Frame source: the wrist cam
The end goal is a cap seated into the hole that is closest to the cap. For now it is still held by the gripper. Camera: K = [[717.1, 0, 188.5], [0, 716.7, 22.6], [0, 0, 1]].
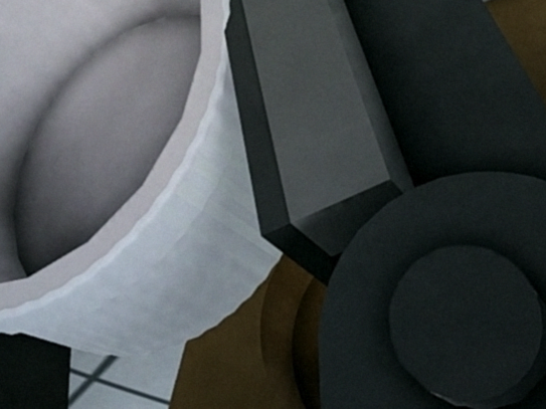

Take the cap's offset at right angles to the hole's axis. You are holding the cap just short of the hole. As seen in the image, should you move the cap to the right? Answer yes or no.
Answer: Yes
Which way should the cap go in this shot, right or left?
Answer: It should go right.
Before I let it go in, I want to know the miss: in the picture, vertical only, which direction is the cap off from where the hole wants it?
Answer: Down
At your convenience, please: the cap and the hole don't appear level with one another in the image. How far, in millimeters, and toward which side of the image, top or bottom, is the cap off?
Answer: Toward the bottom, 2 mm
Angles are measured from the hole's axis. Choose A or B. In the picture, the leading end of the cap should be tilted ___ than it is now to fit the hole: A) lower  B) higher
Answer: A
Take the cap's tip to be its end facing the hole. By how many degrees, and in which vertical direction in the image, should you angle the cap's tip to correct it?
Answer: 6° down
